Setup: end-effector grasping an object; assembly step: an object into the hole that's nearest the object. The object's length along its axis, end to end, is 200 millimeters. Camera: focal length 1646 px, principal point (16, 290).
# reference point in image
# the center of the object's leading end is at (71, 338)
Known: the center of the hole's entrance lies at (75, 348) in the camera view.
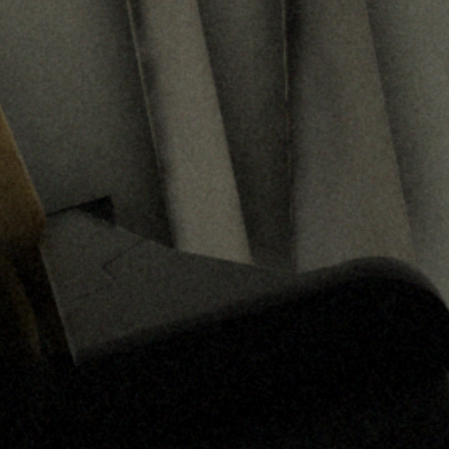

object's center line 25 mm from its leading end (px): (6, 187)
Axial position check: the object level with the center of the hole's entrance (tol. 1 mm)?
yes
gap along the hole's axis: 1 mm
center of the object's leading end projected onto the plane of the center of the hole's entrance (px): (72, 341)
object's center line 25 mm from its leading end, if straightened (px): (8, 174)
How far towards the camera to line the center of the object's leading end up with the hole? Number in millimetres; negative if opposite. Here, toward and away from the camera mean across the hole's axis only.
2
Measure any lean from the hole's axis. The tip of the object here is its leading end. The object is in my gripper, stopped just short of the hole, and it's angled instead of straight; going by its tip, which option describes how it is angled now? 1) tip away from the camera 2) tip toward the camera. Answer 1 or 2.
1
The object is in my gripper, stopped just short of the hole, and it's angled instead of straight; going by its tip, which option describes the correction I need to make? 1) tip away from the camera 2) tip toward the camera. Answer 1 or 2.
2
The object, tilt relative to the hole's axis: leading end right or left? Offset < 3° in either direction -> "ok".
ok
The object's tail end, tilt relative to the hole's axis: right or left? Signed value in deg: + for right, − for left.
-2
